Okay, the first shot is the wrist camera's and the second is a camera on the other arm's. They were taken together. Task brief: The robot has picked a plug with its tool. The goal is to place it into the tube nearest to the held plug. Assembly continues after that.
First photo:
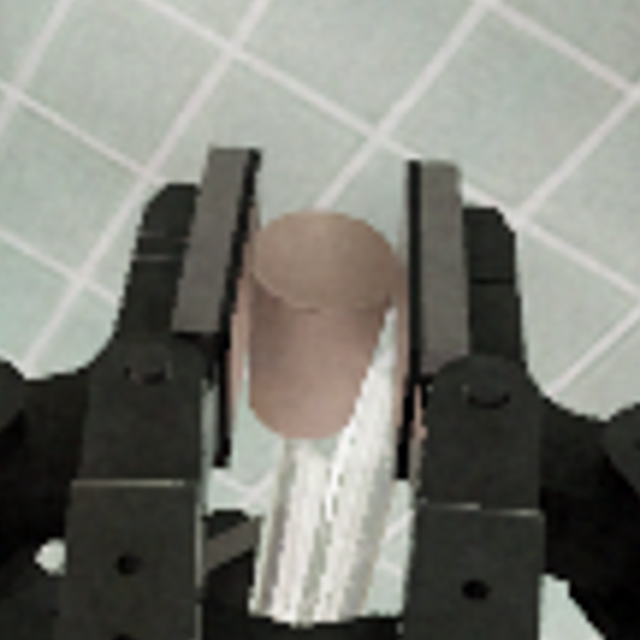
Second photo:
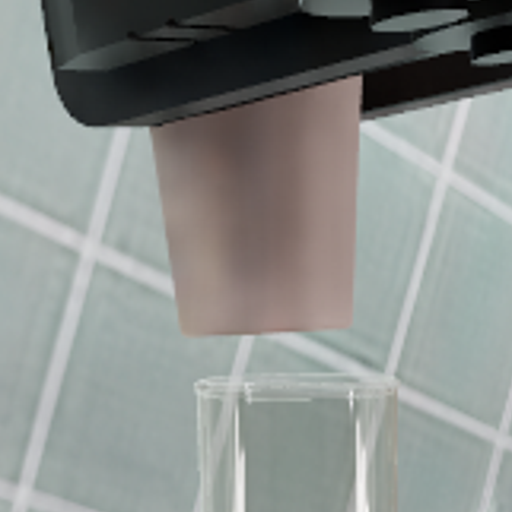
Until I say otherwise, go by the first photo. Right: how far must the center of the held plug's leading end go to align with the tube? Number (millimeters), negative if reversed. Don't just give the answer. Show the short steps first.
Leading end at [302, 401], tube at [349, 412]
Gap along the axis ≈ 4.5 mm
Pushed straight in, it lands at [298, 420]
Its miss has a component of 48.0 px left
Scale that way ≈ 7.04 px/mm
Offset = 48.0 / 7.04 = 6.8 mm
Final answer: 6.8
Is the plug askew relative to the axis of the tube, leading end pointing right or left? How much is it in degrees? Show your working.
Leading end at [302, 401]
20 mm back along its center line: [318, 299]
If it were straight, that would be at [319, 305]
The difference has a component of 1.8 px left
At about 7.67 px/mm, that's 1.8 / 7.67 = 0.2 mm
Its back end leans asin(0.2 / 20) = 1° that way, so its leading end points right
Final answer: 1° right
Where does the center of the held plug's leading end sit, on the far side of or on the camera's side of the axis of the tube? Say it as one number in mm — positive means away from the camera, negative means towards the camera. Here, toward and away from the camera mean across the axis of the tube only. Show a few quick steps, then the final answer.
The first photo: leading end at [302, 401], tube at [349, 412]
The second photo: leading end at [267, 333], tube at [297, 379]
Let g be the gap along the axis, d the offset away from the first photo's camera, and s the offset to the right in the first photo
s ≈ -6.8 mm
In the first photo it looks 0.2 mm out along the axis: 0.64 g + 0.77 d + 0.02 s = 0.2
In the second photo it looks 4.1 mm out along the axis: 1.0 g + 0.04 d + 0.04 s = 4.1
Solving: g = 4.5 mm, d = -3.3 mm
Final answer: -3.3
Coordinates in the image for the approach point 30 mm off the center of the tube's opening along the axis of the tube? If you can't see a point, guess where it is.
[379, 268]
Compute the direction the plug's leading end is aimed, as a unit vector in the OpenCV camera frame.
[-0.14, 0.80, 0.58]
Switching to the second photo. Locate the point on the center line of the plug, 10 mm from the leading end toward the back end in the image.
[260, 217]
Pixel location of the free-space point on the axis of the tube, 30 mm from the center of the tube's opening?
[292, 40]
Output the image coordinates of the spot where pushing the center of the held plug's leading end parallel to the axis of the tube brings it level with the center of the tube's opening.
[267, 384]
